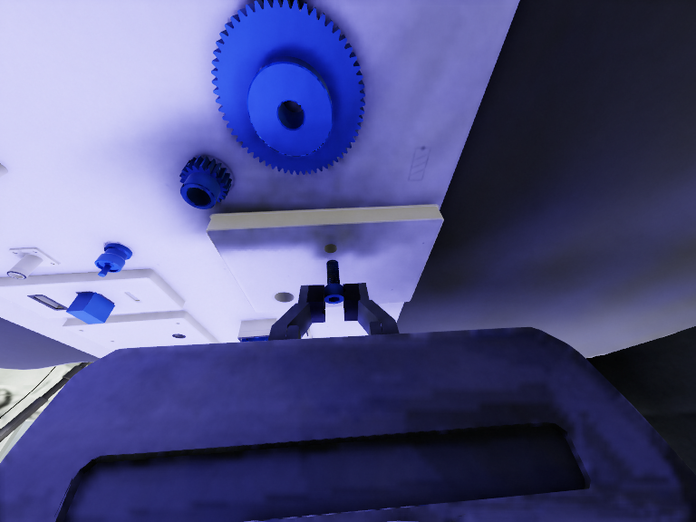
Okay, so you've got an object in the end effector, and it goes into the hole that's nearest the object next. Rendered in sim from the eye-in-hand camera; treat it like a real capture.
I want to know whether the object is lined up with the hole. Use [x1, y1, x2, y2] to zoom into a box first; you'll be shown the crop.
[270, 220, 370, 320]
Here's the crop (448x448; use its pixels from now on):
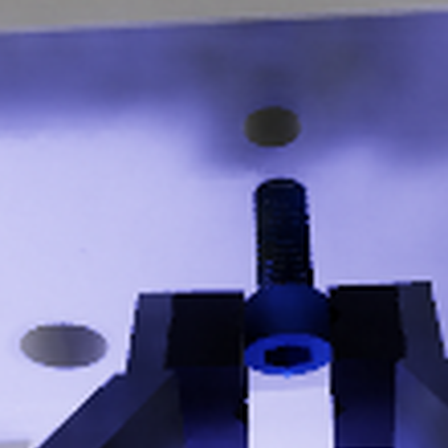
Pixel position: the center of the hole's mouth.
[272, 128]
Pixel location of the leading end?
[280, 191]
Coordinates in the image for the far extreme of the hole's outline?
[273, 147]
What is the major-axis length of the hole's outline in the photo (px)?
58 px
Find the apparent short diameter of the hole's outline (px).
40 px
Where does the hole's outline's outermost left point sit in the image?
[243, 129]
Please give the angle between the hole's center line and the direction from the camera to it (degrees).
47°
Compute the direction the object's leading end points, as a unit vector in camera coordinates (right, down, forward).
[-0.07, -0.81, 0.58]
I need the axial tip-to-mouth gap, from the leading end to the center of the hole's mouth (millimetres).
9.2 mm
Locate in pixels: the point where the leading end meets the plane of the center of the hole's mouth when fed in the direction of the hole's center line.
[277, 146]
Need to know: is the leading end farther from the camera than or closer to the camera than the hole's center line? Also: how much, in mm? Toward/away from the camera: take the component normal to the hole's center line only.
Farther, 4.4 mm
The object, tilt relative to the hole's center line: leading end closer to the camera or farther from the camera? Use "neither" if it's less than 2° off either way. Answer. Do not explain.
Closer
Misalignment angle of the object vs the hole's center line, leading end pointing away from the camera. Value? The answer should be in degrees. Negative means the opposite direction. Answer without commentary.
-4
